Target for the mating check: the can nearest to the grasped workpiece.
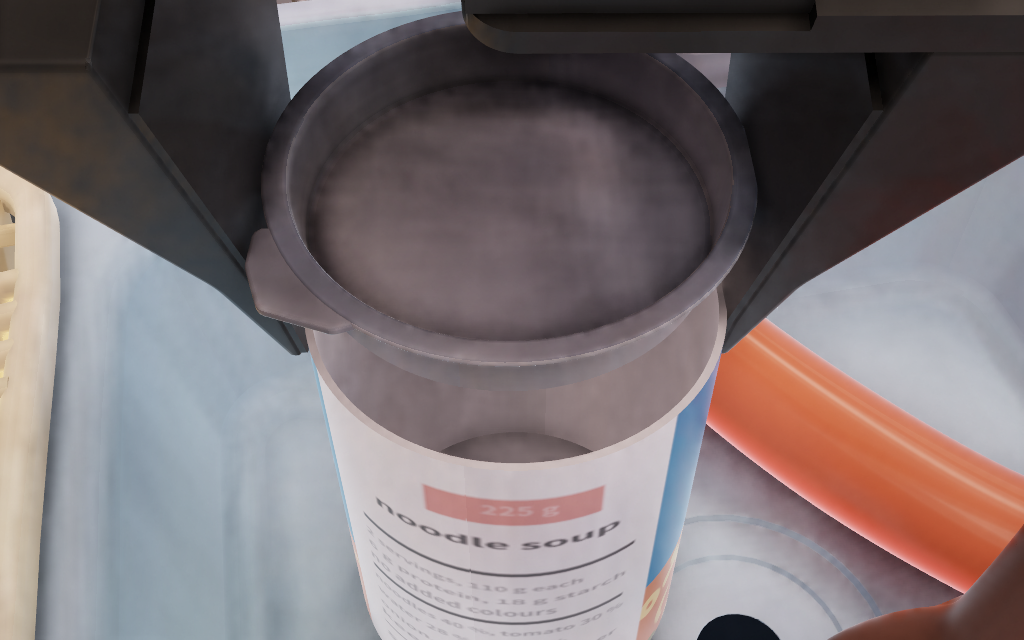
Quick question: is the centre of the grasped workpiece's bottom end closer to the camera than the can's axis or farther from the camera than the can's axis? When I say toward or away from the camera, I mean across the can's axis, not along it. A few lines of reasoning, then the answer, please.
Lower end at (509, 218), can at (515, 294)
Gap along the axis ≈ 10.4 mm
Pushed straight in, it lands at (510, 269)
Its miss has a component of 24.4 px farther from the camera
Scale that way ≈ 4.83 px/mm
Offset = 24.4 / 4.83 = 5.1 mm
Final answer: Farther
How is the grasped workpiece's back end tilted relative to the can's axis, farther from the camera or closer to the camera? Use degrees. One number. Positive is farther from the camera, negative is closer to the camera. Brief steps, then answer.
Lower end at (509, 218)
10 mm back along its center line: (509, 169)
If it were straight, that would be at (509, 164)
The difference has a component of 4.2 px closer to the camera
At about 4.76 px/mm, that's 4.2 / 4.76 = 0.9 mm
Its back end leans asin(0.9 / 10) = 5° that way, so its lower end points farther from the camera
Final answer: -5
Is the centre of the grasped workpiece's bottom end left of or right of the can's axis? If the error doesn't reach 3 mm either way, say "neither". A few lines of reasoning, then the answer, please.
Lower end at (509, 218), can at (515, 294)
Gap along the axis ≈ 10.4 mm
Pushed straight in, it lands at (510, 269)
Its miss has a component of 5.4 px left
Scale that way ≈ 6.7 px/mm
Offset = 5.4 / 6.7 = 0.8 mm
Final answer: neither
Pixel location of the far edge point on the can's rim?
(514, 162)
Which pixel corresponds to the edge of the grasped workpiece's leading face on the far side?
(509, 82)
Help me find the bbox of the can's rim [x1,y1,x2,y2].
[312, 163, 718, 463]
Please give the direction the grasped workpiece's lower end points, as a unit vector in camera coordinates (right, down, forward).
[0.00, 0.60, 0.80]
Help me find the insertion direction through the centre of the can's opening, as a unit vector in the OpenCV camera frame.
[0.00, 0.67, 0.75]
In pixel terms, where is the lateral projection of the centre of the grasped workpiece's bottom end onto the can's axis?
(515, 243)
